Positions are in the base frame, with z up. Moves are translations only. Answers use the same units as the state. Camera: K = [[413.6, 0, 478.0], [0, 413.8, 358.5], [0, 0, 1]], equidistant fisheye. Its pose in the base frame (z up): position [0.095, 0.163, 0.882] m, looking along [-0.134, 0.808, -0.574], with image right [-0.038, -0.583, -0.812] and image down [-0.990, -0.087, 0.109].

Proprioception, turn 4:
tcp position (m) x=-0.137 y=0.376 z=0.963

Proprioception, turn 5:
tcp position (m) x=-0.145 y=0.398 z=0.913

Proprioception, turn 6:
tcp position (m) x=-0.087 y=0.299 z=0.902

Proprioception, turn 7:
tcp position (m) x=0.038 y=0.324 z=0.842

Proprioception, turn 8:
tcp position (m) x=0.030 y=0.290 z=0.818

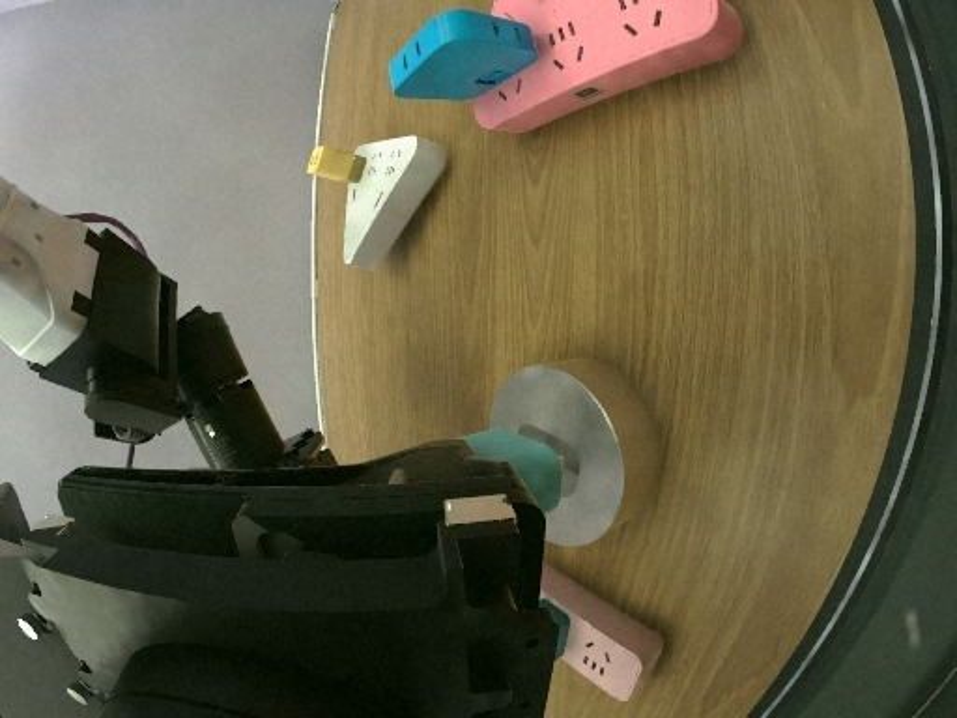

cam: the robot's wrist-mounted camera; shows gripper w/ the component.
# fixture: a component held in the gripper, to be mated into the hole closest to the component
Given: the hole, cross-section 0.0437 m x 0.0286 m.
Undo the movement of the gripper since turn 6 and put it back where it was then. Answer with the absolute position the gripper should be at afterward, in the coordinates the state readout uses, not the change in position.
x=-0.087 y=0.299 z=0.902
